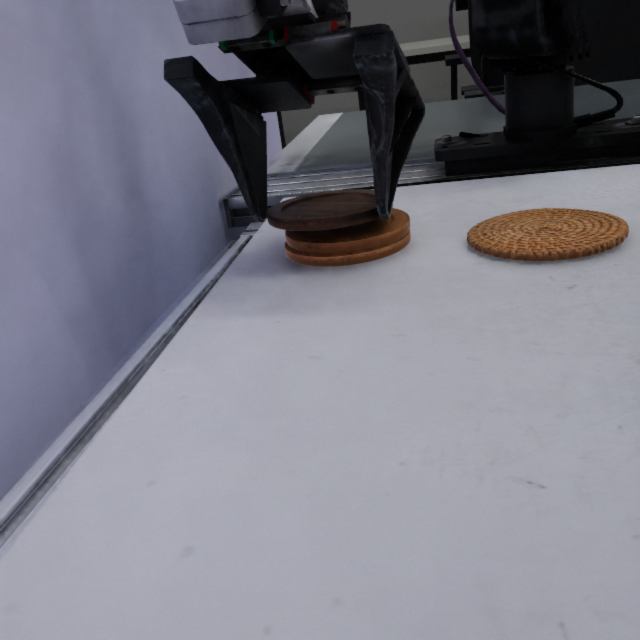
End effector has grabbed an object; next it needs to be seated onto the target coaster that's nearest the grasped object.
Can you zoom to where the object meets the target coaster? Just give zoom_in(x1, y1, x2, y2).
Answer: zoom_in(180, 70, 460, 350)
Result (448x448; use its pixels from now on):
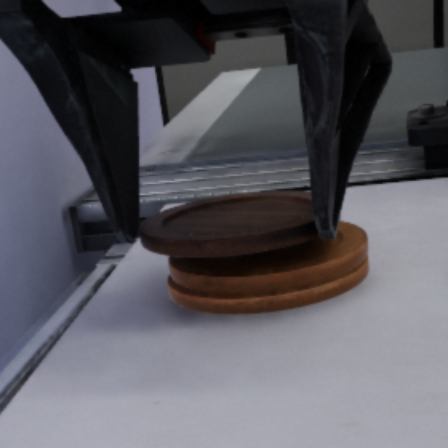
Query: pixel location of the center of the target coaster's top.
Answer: (266, 245)
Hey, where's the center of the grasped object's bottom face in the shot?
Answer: (240, 230)
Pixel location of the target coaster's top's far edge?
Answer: (262, 220)
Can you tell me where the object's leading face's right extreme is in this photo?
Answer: (340, 217)
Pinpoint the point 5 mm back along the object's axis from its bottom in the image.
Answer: (239, 219)
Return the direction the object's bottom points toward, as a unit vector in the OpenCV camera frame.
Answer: [0.12, 0.92, 0.37]
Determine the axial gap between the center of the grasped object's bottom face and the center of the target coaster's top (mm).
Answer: 8
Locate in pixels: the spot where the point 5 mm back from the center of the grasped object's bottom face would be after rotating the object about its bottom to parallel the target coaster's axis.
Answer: (239, 219)
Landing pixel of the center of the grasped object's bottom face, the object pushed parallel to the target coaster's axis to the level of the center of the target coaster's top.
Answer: (242, 246)
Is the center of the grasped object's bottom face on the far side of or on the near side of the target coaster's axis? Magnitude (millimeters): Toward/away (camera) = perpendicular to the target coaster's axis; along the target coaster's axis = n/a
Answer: Can't tell exactly from this view: probably between 8 mm to the near side and 4 mm to the far side. A closer look or another angle would help.
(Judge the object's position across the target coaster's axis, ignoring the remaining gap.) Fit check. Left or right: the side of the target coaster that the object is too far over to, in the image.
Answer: Left
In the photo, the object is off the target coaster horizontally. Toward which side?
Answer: The left side
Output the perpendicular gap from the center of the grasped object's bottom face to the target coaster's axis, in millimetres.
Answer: 11
